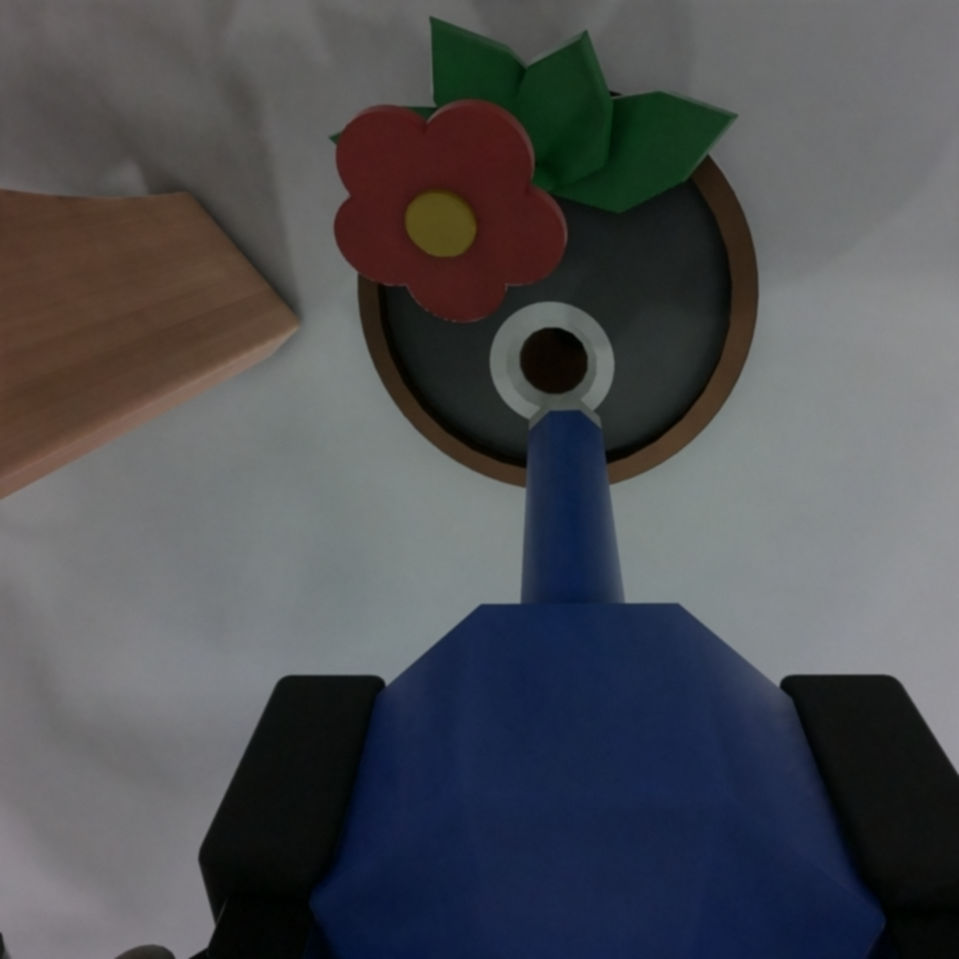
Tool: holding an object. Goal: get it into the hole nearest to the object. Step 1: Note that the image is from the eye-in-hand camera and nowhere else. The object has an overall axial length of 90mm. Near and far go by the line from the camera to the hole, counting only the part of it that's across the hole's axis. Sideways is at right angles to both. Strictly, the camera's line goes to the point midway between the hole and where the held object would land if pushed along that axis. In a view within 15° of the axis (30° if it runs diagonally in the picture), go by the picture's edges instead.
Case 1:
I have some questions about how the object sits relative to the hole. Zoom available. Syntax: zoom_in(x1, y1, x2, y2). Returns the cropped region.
zoom_in(320, 270, 660, 610)
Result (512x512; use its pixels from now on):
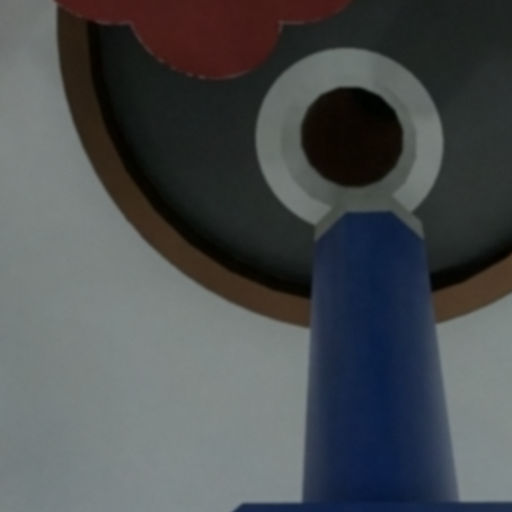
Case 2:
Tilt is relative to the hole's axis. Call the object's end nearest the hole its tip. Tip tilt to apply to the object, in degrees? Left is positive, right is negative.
-11°
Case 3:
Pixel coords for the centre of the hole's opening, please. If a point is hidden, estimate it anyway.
(347, 143)
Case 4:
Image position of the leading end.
(367, 230)
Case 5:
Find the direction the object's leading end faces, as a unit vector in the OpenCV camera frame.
[0.07, -0.47, 0.88]
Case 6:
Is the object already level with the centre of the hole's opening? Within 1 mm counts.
no
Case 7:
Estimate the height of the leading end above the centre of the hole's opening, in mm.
25.3 mm
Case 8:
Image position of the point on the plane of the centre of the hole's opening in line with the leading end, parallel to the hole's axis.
(402, 159)
